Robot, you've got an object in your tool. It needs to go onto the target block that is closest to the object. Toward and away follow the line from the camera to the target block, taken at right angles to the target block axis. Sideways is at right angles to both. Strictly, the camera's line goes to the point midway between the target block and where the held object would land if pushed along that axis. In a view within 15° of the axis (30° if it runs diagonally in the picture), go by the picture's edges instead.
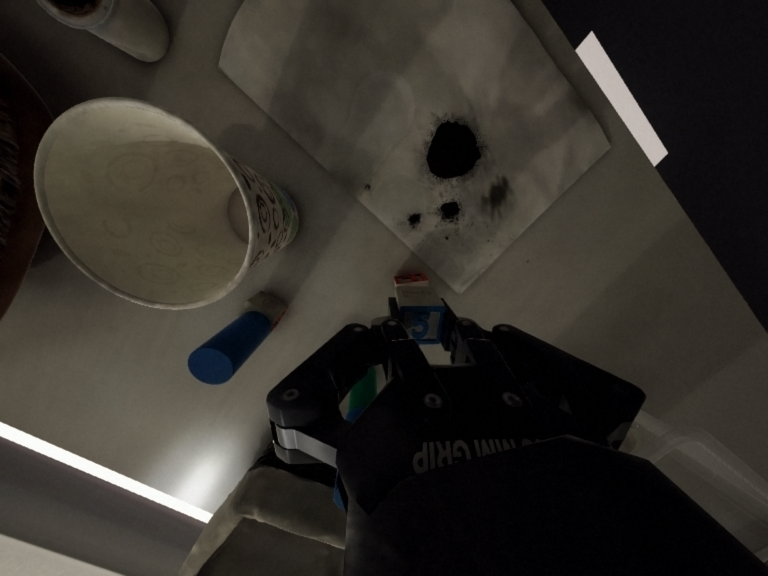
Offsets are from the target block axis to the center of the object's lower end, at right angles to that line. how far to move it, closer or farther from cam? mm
farther, 7.8 mm
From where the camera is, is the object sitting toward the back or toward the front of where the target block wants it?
front
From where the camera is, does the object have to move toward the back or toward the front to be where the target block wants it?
back
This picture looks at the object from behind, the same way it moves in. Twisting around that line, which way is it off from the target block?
Clockwise.
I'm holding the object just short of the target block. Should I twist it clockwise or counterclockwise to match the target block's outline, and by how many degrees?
Counterclockwise, 8 degrees.
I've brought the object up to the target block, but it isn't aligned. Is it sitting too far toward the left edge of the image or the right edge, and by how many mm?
The left edge, 2.6 mm
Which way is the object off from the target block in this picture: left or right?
left
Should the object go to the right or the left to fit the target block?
It should go to the right.
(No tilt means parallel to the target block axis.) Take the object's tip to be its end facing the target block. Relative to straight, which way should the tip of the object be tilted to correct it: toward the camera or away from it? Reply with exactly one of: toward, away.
away
